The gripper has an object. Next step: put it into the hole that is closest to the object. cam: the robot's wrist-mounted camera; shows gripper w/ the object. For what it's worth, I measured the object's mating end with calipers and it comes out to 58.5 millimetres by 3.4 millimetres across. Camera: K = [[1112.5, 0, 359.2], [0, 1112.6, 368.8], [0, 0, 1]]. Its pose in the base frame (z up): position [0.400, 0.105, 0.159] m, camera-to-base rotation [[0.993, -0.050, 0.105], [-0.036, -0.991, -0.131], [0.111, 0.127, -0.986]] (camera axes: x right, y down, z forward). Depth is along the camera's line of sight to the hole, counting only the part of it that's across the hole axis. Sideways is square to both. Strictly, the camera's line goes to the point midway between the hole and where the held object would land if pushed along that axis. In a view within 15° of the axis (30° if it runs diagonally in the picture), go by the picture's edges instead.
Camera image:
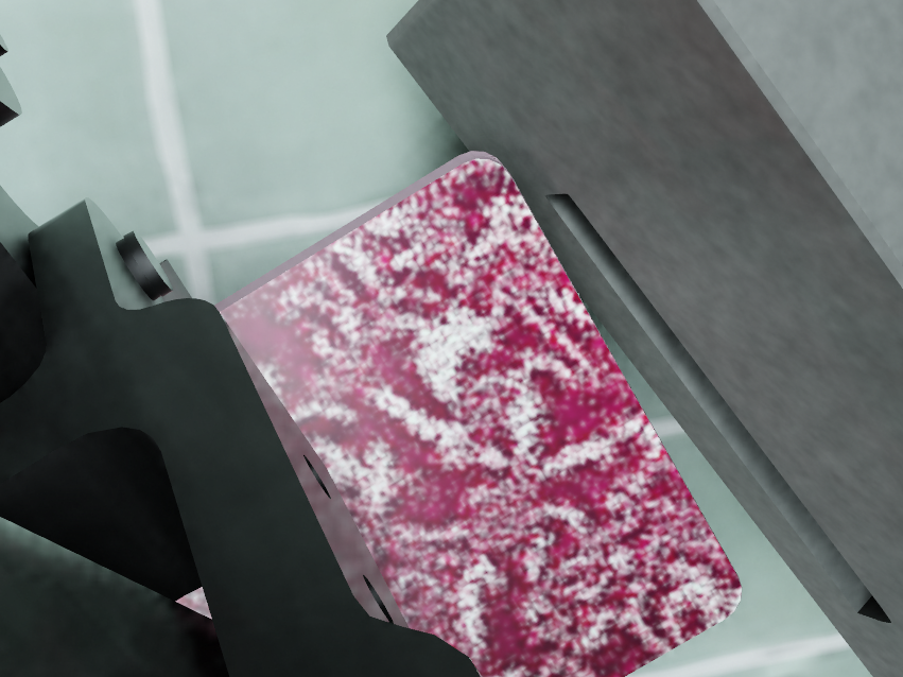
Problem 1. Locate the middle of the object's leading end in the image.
(626, 375)

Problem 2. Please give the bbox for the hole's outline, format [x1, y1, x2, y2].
[545, 196, 889, 623]

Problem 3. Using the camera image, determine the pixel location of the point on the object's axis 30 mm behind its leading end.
(386, 522)

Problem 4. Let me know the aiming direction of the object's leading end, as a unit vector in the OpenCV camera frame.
[0.85, -0.52, 0.00]

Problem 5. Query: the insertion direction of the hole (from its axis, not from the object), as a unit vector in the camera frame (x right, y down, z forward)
[0.72, -0.64, 0.27]

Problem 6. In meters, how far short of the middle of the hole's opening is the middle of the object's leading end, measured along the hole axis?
0.005 m

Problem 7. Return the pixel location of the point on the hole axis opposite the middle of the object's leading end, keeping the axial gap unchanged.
(691, 444)

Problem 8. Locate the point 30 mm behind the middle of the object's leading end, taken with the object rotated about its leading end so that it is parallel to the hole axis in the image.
(428, 568)

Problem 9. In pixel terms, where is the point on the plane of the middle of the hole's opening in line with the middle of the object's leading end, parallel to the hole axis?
(655, 346)

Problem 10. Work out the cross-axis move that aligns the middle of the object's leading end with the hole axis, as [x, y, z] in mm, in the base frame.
[6.2, -7.3, 2.4]

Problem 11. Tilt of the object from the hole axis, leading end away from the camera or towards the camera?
Towards

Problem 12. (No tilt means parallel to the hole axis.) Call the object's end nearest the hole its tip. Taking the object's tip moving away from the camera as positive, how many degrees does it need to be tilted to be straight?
13°

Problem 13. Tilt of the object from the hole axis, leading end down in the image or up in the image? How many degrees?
Down, 13°

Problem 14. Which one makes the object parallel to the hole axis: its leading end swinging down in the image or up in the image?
Up

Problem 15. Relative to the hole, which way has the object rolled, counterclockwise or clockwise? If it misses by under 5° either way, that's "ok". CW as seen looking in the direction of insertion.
ok

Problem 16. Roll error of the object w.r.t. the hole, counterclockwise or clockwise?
Clockwise

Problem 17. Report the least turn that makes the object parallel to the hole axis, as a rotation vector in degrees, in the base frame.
[-8, 15, 7]

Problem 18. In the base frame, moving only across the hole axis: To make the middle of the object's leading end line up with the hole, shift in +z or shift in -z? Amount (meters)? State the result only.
+z, 0.002 m
